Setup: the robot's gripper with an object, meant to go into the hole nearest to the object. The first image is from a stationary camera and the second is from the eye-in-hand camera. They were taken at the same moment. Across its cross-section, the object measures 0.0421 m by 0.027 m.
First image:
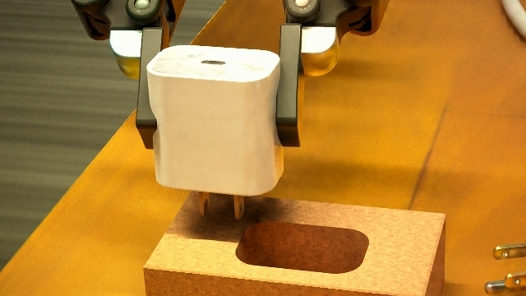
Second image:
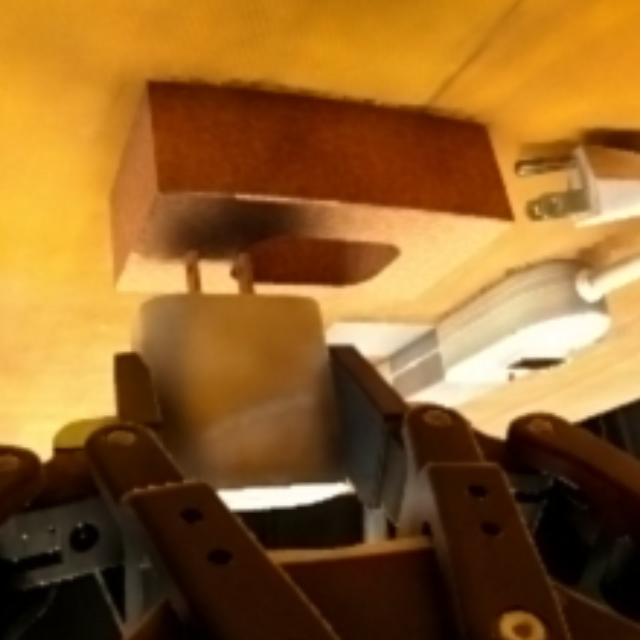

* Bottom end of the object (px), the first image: (222, 215)
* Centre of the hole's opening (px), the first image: (302, 246)
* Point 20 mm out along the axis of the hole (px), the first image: (300, 195)
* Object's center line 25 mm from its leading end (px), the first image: (218, 151)
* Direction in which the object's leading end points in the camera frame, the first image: [0.04, 0.90, 0.44]
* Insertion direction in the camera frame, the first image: [0.05, 0.89, 0.46]
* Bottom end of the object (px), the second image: (216, 254)
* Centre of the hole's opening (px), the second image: (315, 263)
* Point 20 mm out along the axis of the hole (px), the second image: (327, 336)
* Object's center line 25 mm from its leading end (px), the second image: (229, 354)
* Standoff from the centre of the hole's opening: 3 mm
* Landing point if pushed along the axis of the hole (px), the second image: (214, 241)
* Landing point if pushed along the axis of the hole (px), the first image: (222, 223)
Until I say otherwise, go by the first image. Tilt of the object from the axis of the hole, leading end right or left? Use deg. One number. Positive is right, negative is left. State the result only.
-0.6
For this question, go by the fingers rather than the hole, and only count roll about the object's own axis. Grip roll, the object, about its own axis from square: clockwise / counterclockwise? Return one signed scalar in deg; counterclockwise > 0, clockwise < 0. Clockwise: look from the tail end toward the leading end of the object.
-9.9
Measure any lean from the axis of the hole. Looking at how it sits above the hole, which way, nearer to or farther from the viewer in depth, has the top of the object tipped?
Away from the viewer
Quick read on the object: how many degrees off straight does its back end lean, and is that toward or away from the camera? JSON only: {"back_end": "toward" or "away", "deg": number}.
{"back_end": "away", "deg": 1.6}
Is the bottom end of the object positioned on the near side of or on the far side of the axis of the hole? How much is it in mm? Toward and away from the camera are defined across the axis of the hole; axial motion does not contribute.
18 mm to the far side
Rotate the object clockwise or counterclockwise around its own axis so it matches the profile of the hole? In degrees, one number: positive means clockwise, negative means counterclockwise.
-0.7
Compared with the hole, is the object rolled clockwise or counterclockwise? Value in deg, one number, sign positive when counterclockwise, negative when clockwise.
-0.7
